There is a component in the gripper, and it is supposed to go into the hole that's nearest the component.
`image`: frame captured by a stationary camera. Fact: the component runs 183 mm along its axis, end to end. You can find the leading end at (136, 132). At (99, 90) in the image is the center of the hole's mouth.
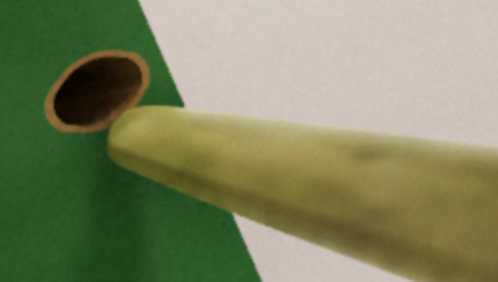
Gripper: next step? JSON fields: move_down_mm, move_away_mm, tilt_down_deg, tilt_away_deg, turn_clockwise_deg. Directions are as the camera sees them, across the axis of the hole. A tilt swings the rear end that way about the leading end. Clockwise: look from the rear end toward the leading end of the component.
{"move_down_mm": -6.4, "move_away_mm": -2.5, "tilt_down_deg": -8, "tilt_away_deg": 12, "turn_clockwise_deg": 0}

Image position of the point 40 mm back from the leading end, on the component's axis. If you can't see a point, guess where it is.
(403, 196)

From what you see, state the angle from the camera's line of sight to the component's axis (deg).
27°

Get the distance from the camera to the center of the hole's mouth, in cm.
8.9 cm

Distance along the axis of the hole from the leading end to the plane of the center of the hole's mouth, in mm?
2.9 mm

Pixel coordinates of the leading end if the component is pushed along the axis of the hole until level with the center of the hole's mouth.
(123, 133)

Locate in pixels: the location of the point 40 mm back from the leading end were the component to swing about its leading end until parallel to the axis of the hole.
(463, 100)

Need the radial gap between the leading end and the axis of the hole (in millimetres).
6.9 mm
